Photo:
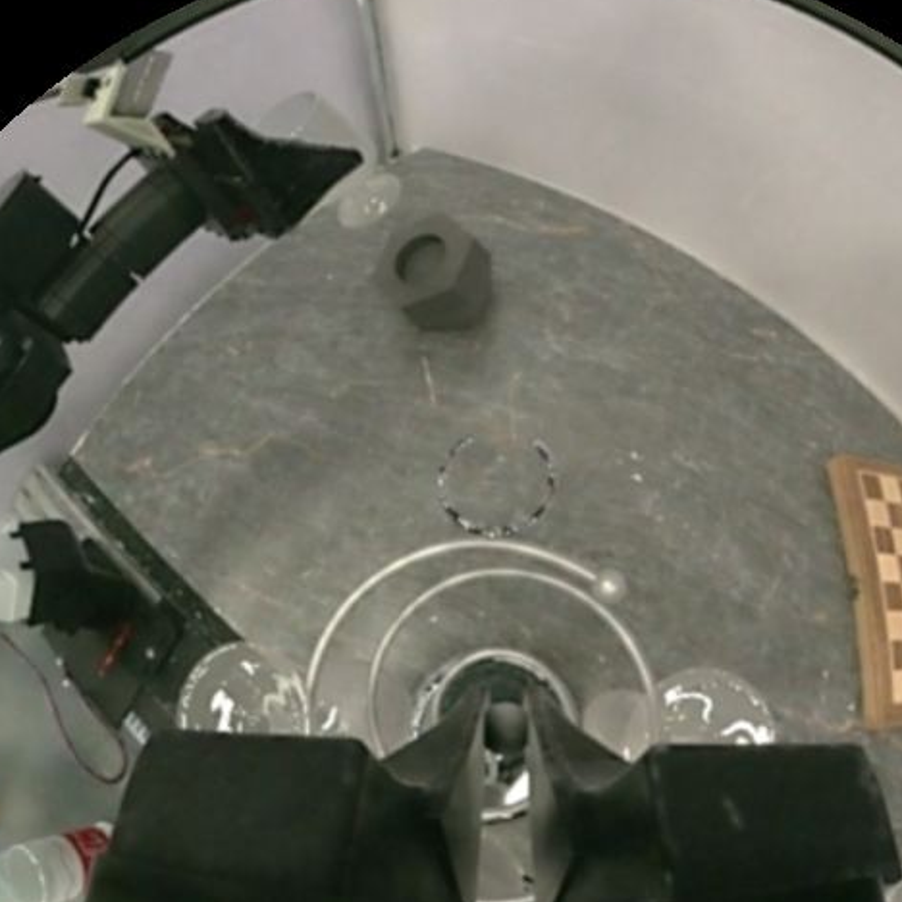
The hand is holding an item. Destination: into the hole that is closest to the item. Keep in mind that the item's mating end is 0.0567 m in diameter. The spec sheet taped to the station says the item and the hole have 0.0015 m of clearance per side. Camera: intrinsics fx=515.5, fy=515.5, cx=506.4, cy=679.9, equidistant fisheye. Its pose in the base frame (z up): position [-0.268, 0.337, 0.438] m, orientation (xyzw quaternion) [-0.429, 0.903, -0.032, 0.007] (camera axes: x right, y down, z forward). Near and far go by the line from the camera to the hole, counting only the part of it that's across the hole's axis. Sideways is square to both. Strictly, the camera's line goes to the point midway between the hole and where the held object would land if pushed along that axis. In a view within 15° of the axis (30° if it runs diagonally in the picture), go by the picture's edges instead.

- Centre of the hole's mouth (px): [419, 257]
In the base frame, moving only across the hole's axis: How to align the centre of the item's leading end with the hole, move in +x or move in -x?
+x
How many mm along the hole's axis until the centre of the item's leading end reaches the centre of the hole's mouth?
Hard to tell from this far: roughly 90 to 148 mm. A closer look would help.
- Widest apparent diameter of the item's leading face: 71 px
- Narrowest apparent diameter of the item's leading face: 38 px
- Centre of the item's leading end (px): [370, 201]
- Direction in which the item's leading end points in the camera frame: [0.34, -0.19, 0.92]
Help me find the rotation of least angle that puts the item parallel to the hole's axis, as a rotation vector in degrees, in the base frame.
[-5, -2, 1]
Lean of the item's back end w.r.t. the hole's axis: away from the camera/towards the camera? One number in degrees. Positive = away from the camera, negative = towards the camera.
2
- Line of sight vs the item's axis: 53 degrees
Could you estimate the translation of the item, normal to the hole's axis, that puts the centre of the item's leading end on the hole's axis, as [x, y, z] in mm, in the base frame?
[29.2, 12.5, -7.4]
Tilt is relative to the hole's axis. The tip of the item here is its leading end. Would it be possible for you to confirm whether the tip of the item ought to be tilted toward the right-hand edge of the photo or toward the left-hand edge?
It ought to be tilted toward the right-hand edge.
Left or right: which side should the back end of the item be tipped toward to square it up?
Left
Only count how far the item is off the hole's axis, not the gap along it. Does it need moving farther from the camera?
Yes.
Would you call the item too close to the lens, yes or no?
Yes
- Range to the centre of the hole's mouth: 57.0 cm
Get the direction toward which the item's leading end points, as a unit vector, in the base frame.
[-0.03, -0.43, -0.90]
